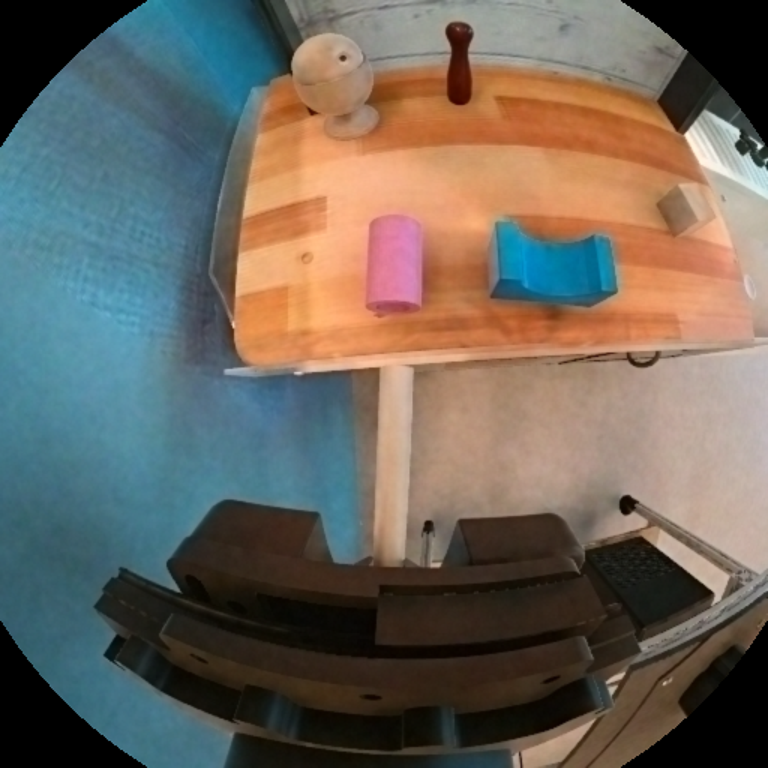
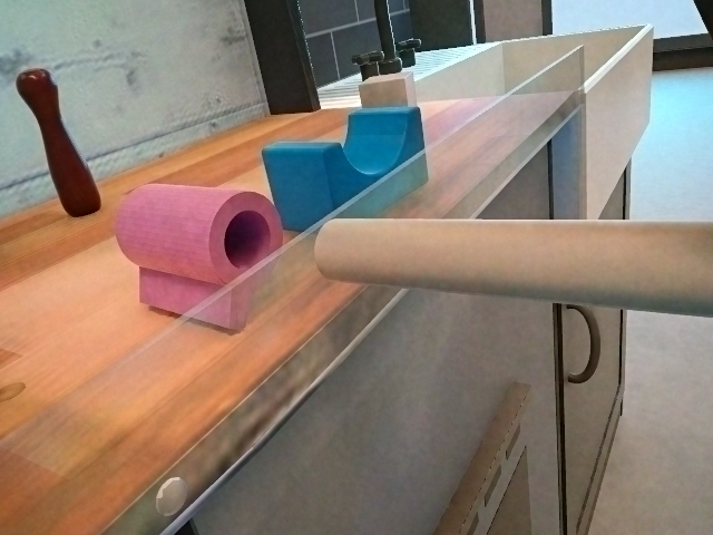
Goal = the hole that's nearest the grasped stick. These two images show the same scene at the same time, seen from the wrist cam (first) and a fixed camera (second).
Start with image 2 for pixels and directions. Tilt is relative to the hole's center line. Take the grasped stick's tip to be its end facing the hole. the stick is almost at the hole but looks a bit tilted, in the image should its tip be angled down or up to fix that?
its tip should be angled up.
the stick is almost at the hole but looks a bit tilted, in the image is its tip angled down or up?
its tip is angled down.
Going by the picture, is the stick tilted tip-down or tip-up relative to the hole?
tip-down
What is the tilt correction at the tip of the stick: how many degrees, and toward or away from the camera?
2° toward the camera
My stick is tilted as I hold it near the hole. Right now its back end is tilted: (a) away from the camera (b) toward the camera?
b
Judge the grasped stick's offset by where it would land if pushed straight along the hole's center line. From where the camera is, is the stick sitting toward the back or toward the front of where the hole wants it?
back
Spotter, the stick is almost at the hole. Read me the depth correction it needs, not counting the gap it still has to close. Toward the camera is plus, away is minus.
+2 mm
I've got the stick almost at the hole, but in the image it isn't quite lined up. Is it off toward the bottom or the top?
top
